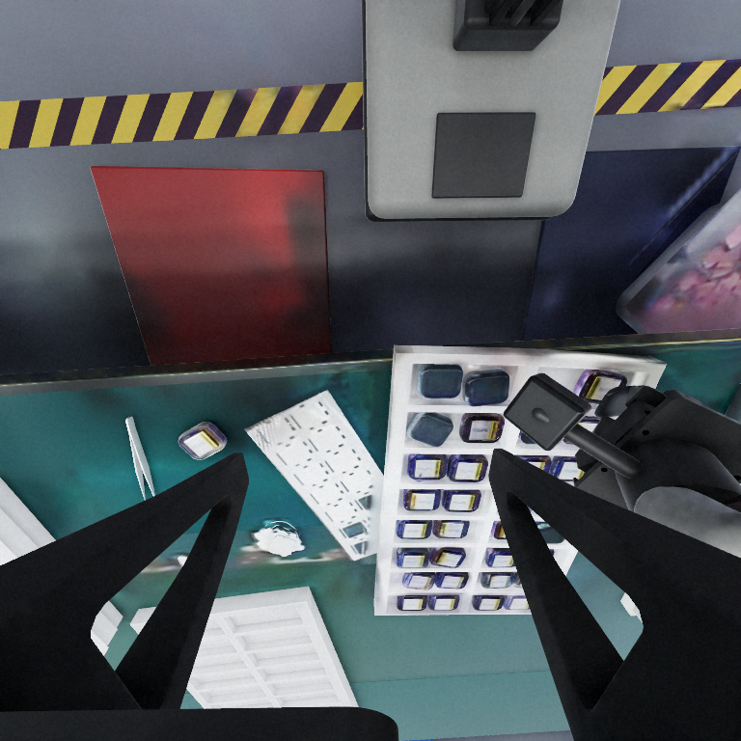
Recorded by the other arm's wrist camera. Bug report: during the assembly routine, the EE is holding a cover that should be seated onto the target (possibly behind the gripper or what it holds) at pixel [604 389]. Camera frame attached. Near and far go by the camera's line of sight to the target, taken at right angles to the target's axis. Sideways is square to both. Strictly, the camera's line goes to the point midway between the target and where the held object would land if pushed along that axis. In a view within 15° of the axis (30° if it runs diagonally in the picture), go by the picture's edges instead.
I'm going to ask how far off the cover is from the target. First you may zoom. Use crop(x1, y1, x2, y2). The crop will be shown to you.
crop(580, 350, 690, 460)
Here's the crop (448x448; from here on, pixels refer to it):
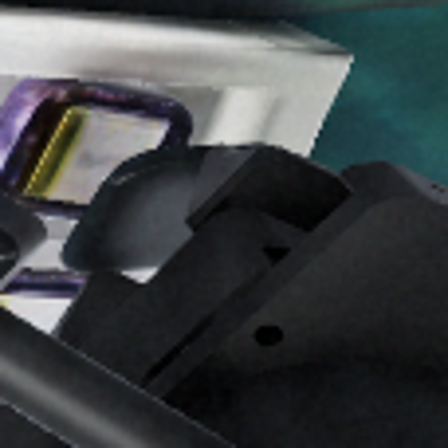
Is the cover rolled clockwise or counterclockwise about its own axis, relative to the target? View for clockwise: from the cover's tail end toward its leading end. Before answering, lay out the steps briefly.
Across its leading end, its midline runs from [126, 267] to [209, 144]
Matched to the target, that would run from [118, 267] to [218, 144]
So it's rolled about 8° counterclockwise
Final answer: counterclockwise
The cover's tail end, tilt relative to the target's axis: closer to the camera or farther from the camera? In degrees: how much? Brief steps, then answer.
Leading end at [166, 208]
10 mm back along its center line: [200, 236]
If it were straight, that would be at [198, 230]
The difference has a component of 6.6 px farther from the camera
At about 3.38 px/mm, that's 6.6 / 3.38 = 2.0 mm
Its tail end leans asin(2.0 / 10) = 12° that way, so its leading end points closer to the camera
Final answer: farther, 12°
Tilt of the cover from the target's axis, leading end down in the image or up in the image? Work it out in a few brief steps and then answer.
Leading end at [166, 208]
10 mm back along its center line: [200, 236]
If it were straight, that would be at [198, 230]
The difference has a component of 4.4 px down in the image
At about 4.71 px/mm, that's 4.4 / 4.71 = 0.9 mm
Its tail end leans asin(0.9 / 10) = 5° that way, so its leading end points up in the image
Final answer: up
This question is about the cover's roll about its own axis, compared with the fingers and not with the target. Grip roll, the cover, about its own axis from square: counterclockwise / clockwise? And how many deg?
counterclockwise, 16°
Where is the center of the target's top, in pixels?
[98, 160]
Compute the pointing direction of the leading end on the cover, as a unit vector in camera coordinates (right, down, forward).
[-0.14, -0.57, 0.81]
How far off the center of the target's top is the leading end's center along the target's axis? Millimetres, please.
26.8 mm
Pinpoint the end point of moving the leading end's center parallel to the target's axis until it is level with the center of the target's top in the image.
[88, 155]
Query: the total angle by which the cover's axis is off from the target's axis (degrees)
13°
